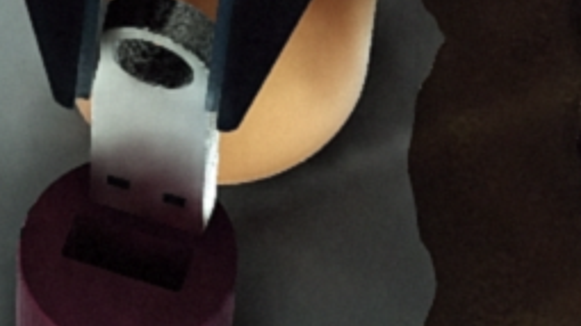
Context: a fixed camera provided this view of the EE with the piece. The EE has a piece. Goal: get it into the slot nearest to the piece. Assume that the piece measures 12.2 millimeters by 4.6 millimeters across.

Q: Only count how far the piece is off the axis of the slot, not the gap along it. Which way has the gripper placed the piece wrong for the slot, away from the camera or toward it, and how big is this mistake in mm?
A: Away from the camera, 5.2 mm.
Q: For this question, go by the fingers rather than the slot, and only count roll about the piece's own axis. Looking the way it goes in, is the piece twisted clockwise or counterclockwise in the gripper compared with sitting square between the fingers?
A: It's twisted clockwise in the gripper.
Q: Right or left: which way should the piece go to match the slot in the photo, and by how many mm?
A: Left, 2.1 mm
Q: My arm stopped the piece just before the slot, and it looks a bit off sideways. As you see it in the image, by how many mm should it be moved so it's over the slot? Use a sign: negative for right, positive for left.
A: +2.1 mm
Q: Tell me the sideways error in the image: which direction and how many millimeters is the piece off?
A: Right, 2.1 mm
